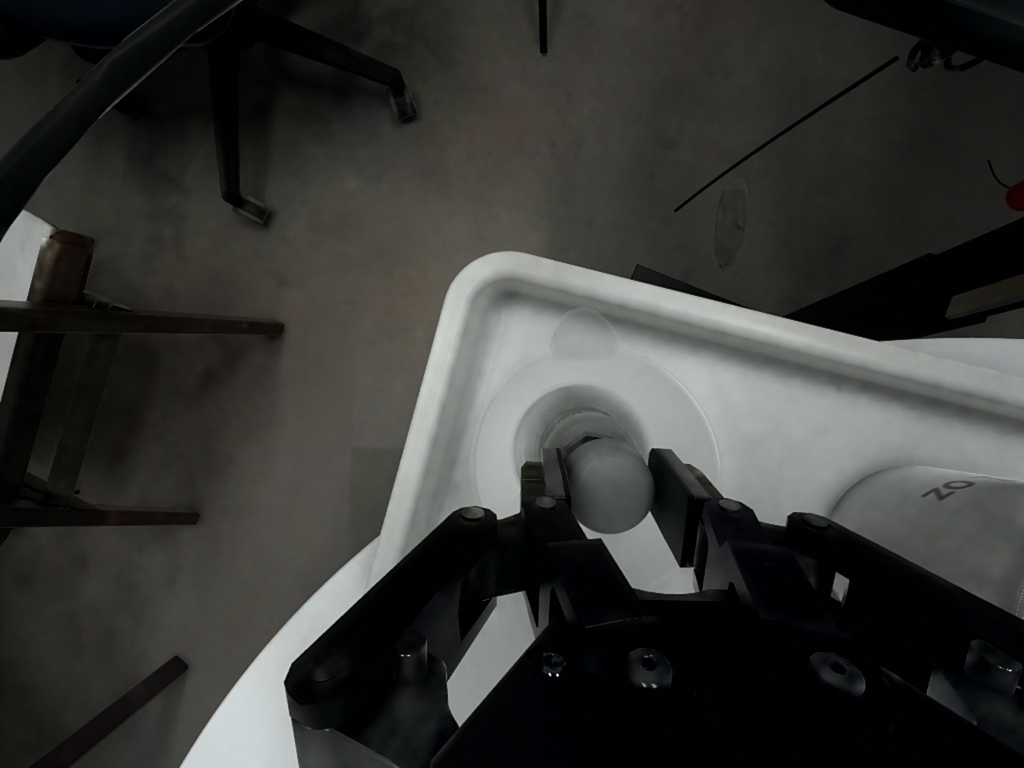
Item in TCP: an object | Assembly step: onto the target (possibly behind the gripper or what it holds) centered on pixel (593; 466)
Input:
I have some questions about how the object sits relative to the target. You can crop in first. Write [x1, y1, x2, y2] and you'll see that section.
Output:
[500, 350, 670, 520]
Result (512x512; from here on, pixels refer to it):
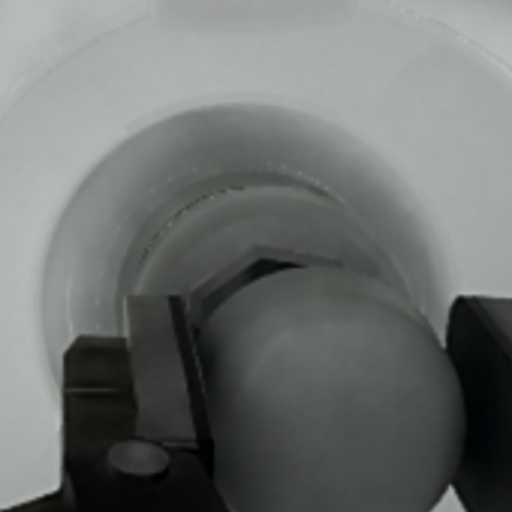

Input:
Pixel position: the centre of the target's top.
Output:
[282, 351]

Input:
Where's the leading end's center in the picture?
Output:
[316, 401]

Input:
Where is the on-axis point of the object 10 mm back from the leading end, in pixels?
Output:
[334, 428]

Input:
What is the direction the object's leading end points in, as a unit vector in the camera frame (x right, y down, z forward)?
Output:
[0.00, -0.07, 1.00]

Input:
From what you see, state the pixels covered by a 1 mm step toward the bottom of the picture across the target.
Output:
8.6

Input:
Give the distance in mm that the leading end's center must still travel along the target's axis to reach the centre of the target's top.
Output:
Can't tell exactly from nearly end-on: about 0 to 11 mm. A side view would settle it.

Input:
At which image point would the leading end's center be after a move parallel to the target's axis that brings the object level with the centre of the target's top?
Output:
[311, 395]

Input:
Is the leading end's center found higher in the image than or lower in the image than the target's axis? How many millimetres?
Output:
5.1 mm lower

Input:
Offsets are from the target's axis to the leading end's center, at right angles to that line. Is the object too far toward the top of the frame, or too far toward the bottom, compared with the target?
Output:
Too far toward the bottom

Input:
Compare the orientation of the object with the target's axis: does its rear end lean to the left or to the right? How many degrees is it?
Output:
5° right

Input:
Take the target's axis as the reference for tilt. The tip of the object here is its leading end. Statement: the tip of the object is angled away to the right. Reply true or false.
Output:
false

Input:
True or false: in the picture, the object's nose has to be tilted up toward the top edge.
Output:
False

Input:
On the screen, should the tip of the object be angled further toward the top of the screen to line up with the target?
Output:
No
